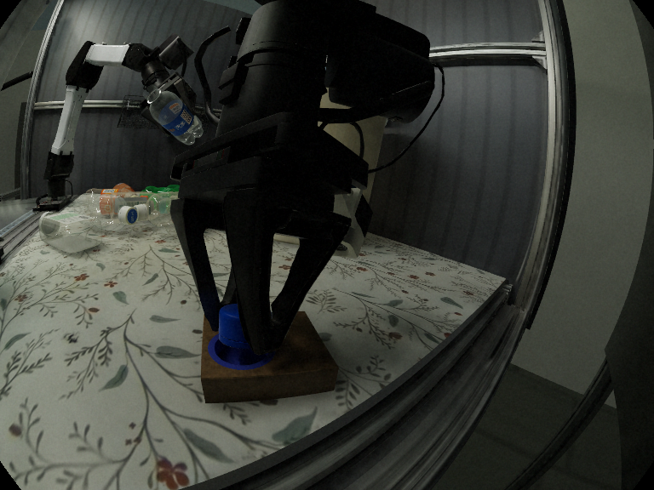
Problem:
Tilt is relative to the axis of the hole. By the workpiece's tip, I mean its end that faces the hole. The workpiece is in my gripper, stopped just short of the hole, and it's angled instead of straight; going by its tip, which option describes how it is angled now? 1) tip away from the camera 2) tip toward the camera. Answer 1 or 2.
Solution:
2
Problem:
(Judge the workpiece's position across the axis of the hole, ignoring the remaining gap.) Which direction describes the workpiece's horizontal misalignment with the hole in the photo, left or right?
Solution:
Right
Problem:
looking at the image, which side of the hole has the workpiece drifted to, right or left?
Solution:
right
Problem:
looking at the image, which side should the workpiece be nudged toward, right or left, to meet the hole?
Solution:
left
